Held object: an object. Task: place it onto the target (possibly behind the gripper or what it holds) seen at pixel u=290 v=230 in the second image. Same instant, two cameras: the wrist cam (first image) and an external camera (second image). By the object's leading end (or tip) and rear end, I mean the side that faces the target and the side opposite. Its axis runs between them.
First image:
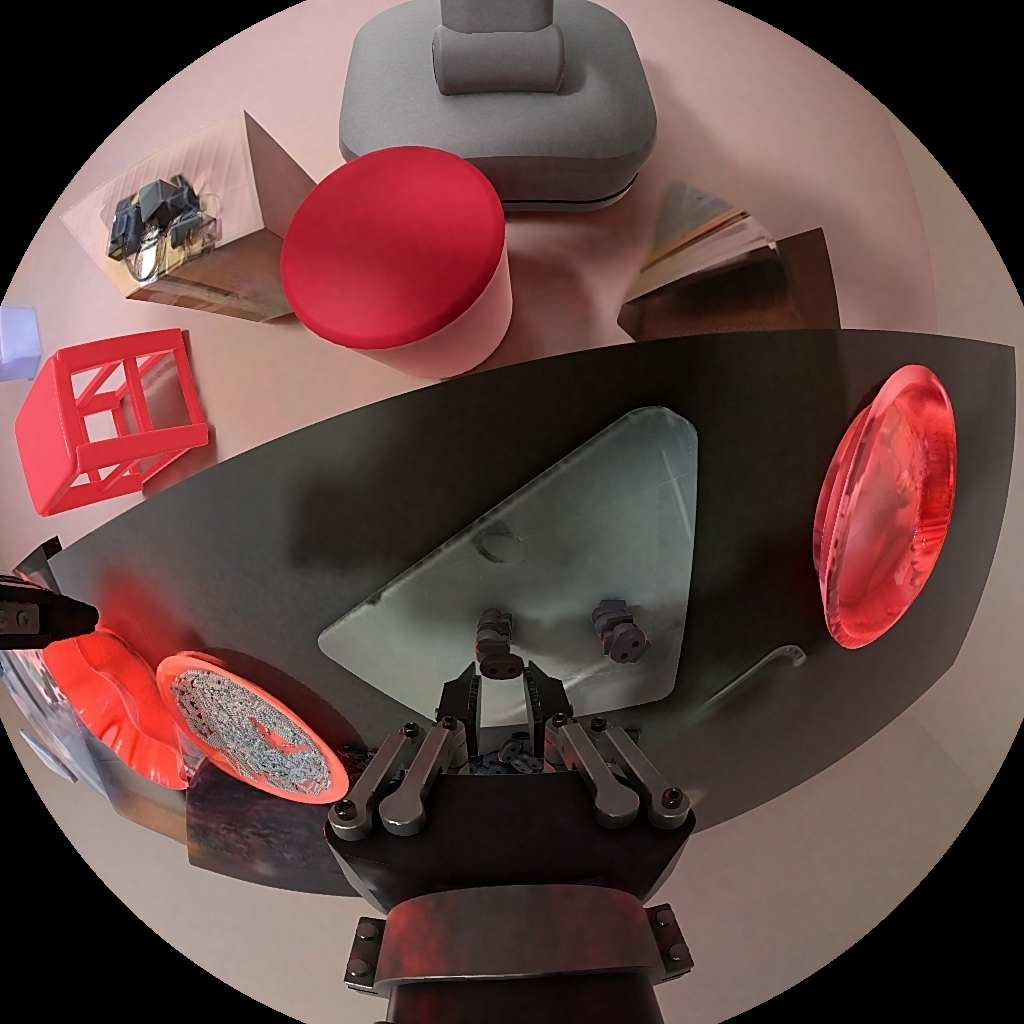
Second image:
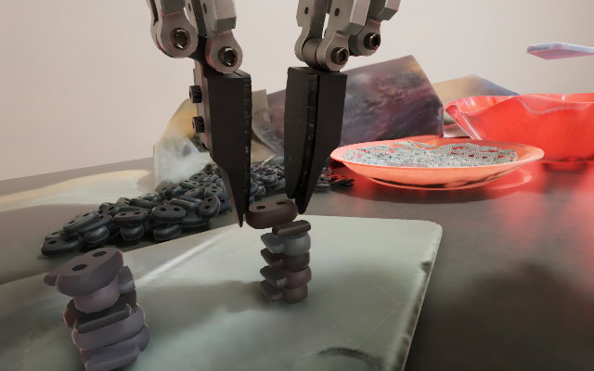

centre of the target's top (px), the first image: (488, 652)
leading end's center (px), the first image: (501, 661)
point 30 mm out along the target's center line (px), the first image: (487, 694)
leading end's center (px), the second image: (272, 221)
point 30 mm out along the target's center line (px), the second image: (285, 160)
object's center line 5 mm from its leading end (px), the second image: (271, 210)
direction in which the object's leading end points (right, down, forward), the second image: [0.07, 0.96, 0.28]
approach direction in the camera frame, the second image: [0.06, 0.96, 0.26]
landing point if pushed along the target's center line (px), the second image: (273, 231)
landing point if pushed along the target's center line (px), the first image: (501, 656)
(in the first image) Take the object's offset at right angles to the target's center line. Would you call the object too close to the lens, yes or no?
No
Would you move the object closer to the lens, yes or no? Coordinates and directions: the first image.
Yes
